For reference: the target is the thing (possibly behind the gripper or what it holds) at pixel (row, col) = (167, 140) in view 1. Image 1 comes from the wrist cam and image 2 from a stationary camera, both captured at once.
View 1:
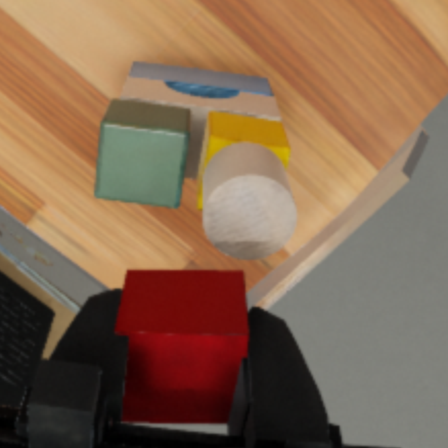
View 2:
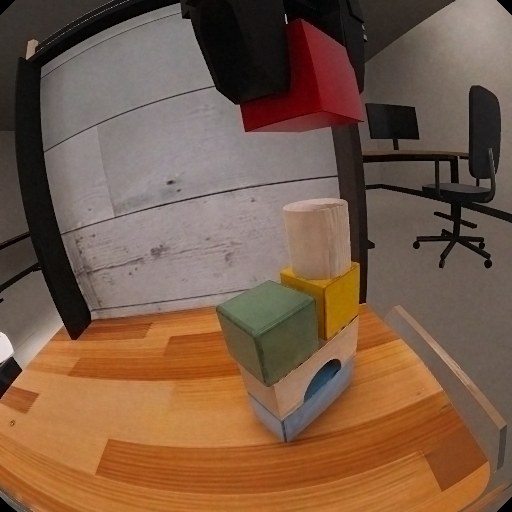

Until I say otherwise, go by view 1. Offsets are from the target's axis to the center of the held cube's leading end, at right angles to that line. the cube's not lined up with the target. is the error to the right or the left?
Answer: to the right

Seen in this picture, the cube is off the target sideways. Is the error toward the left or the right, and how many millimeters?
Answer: Toward the right, 18.2 mm

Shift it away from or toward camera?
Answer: Toward

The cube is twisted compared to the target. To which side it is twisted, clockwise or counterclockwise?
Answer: Counterclockwise

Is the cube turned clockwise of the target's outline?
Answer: No.

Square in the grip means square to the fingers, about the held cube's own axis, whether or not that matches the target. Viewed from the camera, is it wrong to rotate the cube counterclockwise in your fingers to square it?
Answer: Yes

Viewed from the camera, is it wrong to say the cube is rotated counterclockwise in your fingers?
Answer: No
